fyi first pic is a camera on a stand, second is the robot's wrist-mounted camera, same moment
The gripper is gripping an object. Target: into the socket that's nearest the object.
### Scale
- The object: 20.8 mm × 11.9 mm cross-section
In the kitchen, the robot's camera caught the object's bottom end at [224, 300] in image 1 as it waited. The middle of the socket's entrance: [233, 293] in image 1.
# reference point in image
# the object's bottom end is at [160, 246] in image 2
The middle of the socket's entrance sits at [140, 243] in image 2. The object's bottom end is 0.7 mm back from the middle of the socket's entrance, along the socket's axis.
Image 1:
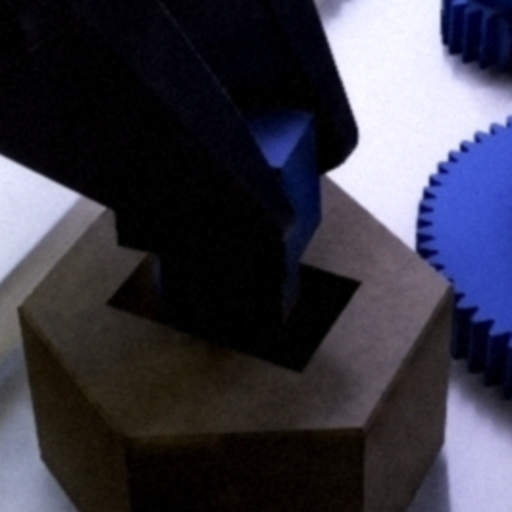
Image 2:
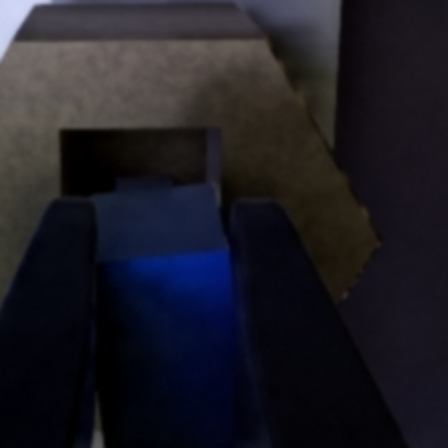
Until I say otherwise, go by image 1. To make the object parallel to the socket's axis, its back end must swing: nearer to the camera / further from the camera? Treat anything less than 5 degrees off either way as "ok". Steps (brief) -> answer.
If it were straight, the object would be seen about 47° from end-on
It's seen about 50° from end-on
Its back end leans 50 - 47 = 3° further from the camera, so its leading end points nearer to the camera
Final answer: ok
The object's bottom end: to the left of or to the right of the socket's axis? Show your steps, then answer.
Leading end at [224, 300], socket at [233, 293]
Gap along the axis ≈ 0.7 mm
Pushed straight in, it lands at [224, 304]
Its miss has a component of 9.4 px to the left
Scale that way ≈ 8.33 px/mm
Offset = 9.4 / 8.33 = 1.1 mm
Final answer: left
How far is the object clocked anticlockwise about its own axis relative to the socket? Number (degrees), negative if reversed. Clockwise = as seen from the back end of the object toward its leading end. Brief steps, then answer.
Across its leading end, its midline runs from [161, 286] to [289, 315]
Matched to the socket, that would run from [164, 281] to [286, 319]
So it's rolled about 6° anticlockwise
Final answer: 6
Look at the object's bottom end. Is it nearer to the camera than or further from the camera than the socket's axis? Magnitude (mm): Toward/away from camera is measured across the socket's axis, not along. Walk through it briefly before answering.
Image 1: leading end at [224, 300], socket at [233, 293]
Image 2: leading end at [160, 246], socket at [140, 243]
Let g be the gap along the axis, d the offset away from image 1's camera, and s the offset to the right in image 1
s ≈ -1.1 mm
In image 1 it looks -0.8 mm out along the axis: 0.74 g + 0.68 d = -0.8
In image 2 it looks 2.2 mm across the axis (right is positive): -0.9 d - 0.43 s = 2.2
Solving: g = 0.7 mm, d = -1.9 mm
Final answer: 1.9 mm nearer
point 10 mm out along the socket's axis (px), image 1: [230, 230]
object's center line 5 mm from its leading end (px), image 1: [222, 267]
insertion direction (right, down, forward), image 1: [0.09, 0.80, 0.60]
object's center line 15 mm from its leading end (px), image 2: [164, 311]
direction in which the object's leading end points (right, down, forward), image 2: [0.04, -0.23, 0.97]
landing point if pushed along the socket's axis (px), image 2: [160, 244]
